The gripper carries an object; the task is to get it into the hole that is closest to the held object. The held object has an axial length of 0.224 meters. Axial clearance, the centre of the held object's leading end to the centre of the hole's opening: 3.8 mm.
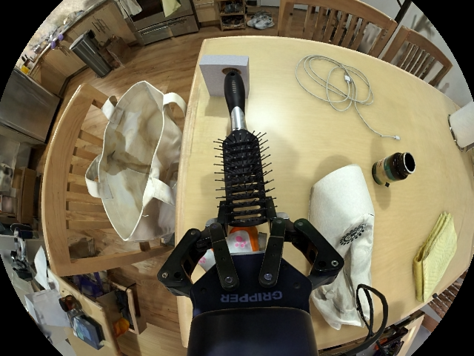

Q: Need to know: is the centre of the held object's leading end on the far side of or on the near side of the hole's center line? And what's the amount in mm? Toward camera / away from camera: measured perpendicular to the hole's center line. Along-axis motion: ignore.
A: Unclear from this view: somewhere between 12 mm to the near side and 1 mm to the near side. I'd look again from closer, or from another side.

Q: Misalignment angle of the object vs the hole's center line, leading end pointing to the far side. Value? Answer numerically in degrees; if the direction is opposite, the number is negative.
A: 4.6

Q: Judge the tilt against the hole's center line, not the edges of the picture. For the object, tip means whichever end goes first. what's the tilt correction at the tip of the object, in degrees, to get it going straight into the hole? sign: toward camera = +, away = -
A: +4.6°

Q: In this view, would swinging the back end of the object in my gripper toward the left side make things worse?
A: No

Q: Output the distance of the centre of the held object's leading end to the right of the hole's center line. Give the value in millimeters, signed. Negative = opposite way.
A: 1

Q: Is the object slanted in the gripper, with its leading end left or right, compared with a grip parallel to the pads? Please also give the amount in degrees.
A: 1.1° left

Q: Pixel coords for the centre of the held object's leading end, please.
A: (232, 71)

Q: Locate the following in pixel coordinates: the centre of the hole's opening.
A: (231, 71)

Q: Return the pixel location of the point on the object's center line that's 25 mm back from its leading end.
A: (233, 82)

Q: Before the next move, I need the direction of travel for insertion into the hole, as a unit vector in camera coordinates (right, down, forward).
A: [0.17, -0.97, 0.17]

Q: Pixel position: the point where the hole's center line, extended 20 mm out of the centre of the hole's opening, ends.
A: (228, 80)

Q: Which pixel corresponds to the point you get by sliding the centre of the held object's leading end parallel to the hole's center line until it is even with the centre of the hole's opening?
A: (232, 69)
